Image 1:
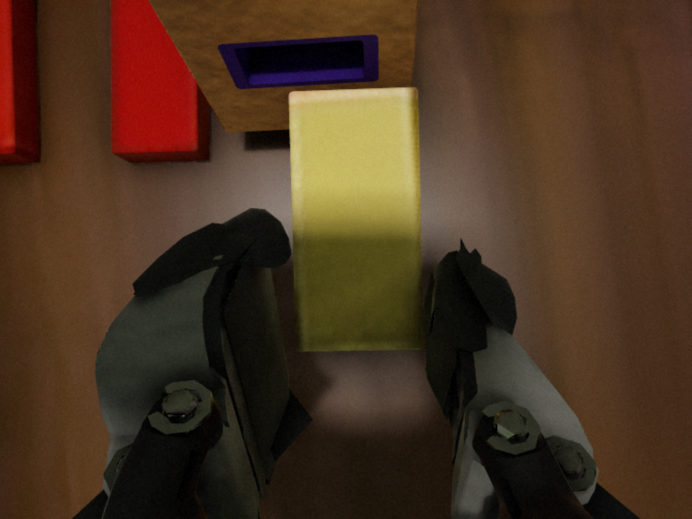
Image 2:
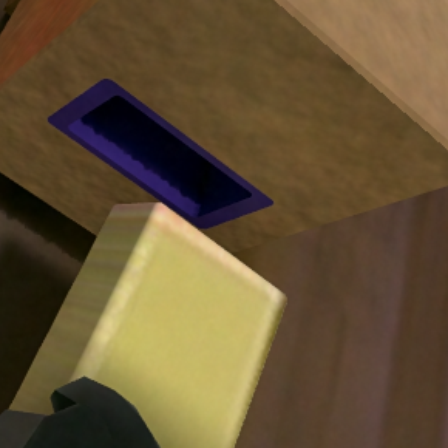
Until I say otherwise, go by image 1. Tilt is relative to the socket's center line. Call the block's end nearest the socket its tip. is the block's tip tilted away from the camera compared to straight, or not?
no
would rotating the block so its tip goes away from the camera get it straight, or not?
yes
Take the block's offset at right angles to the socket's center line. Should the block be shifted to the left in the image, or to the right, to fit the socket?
It should be shifted to the left.
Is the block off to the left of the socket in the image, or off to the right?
It's off to the right.
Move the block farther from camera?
Yes
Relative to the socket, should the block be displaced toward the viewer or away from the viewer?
Away from the viewer
